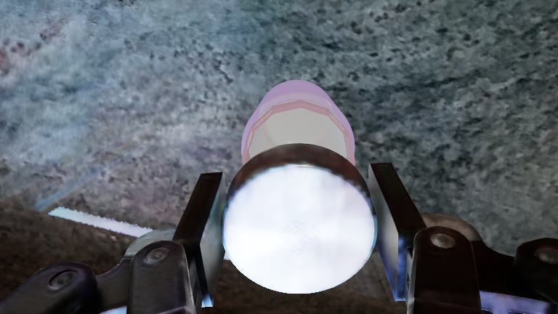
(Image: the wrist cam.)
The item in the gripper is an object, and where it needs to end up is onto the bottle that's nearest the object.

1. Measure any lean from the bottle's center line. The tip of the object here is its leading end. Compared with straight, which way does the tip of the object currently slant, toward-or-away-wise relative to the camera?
Toward the camera
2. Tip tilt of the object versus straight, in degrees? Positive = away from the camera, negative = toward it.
-10°
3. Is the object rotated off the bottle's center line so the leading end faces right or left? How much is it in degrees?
0 degrees
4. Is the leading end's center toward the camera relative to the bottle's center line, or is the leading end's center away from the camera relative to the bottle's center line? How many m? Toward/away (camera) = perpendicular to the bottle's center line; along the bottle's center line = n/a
Away, 0.0114 m
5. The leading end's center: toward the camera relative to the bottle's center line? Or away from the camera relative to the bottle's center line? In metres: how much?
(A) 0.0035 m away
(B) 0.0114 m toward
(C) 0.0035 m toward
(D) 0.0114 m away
D
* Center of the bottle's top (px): (298, 160)
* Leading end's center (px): (297, 208)
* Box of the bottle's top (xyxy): [242, 104, 354, 212]
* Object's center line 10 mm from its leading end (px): (298, 227)
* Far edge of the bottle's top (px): (300, 213)
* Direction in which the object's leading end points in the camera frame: [0.03, -0.42, 0.91]
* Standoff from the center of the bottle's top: 0.0150 m
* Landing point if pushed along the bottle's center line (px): (297, 192)
